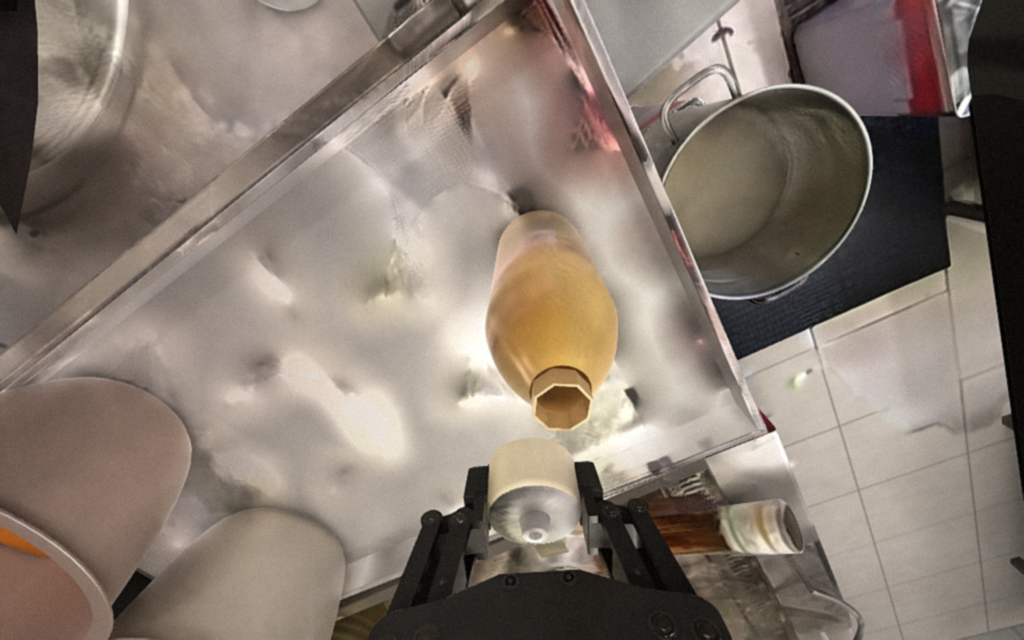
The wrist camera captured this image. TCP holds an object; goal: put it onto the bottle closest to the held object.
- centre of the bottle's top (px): (562, 408)
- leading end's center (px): (531, 467)
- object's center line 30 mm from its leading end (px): (535, 533)
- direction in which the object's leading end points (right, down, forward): [0.00, -0.46, 0.89]
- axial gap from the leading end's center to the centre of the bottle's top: 32.1 mm
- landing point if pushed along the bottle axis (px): (528, 417)

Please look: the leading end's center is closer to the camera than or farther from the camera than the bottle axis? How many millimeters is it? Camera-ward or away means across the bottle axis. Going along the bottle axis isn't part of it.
farther, 3.8 mm
